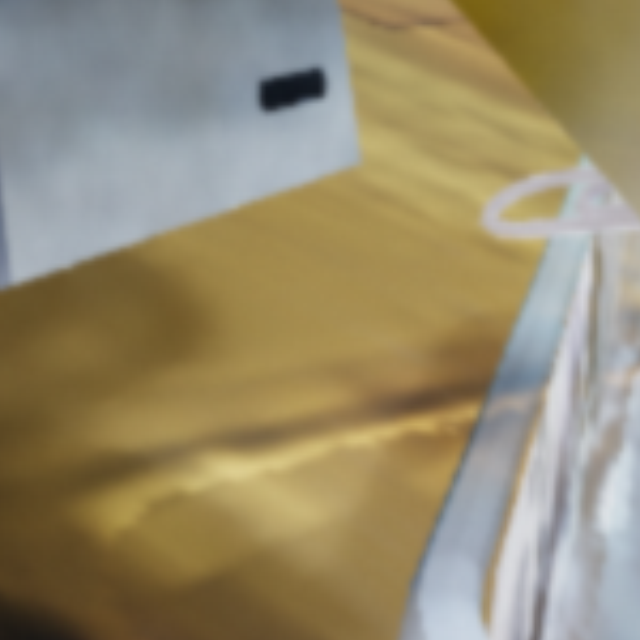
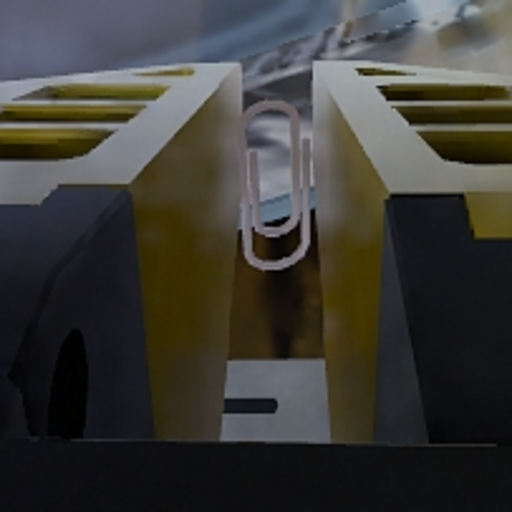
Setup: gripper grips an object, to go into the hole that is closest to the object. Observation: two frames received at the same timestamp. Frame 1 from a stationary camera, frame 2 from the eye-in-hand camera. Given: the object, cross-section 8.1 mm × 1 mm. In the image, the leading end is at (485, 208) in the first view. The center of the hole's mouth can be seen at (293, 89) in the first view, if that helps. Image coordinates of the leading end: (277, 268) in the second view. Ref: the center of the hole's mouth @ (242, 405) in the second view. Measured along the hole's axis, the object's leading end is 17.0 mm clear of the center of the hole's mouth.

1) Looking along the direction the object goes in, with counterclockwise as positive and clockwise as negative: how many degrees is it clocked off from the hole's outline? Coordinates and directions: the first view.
16°
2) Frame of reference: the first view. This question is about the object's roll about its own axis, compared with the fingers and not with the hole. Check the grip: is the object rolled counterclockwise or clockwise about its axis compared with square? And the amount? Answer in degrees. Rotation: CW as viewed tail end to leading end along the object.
14 deg counterclockwise
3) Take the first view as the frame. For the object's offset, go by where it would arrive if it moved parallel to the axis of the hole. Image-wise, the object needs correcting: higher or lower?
Higher
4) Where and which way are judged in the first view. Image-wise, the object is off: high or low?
Low
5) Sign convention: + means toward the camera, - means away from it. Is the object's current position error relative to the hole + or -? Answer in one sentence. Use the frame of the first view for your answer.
The error is +.
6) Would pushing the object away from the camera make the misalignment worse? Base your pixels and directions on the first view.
No
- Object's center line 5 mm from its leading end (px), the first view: (553, 202)
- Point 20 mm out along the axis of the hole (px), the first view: (542, 58)
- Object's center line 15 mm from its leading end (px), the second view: (275, 188)
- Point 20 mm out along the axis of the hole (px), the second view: (221, 314)
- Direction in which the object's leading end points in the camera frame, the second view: [0.05, 0.69, 0.72]
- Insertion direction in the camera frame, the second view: [0.13, 0.71, 0.70]
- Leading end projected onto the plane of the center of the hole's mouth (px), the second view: (290, 347)
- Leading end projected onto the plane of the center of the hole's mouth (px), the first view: (265, 226)
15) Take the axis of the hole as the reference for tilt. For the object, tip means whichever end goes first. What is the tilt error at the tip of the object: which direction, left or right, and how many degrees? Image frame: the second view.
Left, 4°
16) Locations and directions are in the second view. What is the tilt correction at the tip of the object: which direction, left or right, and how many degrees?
Right, 4°
